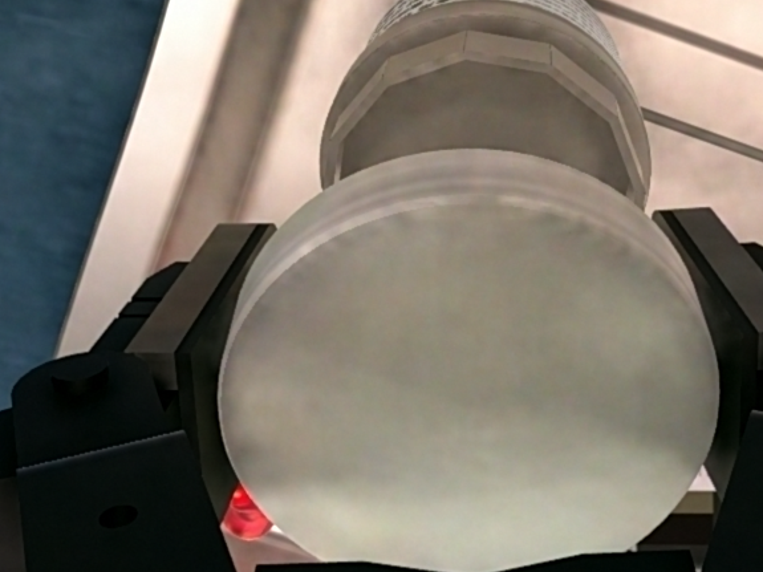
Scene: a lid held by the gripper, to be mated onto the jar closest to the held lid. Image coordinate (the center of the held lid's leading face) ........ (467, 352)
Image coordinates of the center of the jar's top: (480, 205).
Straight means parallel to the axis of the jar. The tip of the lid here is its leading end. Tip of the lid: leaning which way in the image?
Left
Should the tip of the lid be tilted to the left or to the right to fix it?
The tip should be tilted to the right.
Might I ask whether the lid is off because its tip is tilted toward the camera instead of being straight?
Yes
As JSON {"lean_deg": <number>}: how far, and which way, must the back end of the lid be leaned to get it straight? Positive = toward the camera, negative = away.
{"lean_deg": 5}
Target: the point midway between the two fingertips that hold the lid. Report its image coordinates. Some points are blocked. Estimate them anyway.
(467, 295)
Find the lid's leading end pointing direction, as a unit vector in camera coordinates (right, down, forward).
[-0.02, -0.41, 0.91]
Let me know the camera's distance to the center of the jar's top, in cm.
17.0 cm
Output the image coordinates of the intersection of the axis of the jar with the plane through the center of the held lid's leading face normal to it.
(466, 352)
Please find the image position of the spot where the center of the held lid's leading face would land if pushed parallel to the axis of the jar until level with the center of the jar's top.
(481, 205)
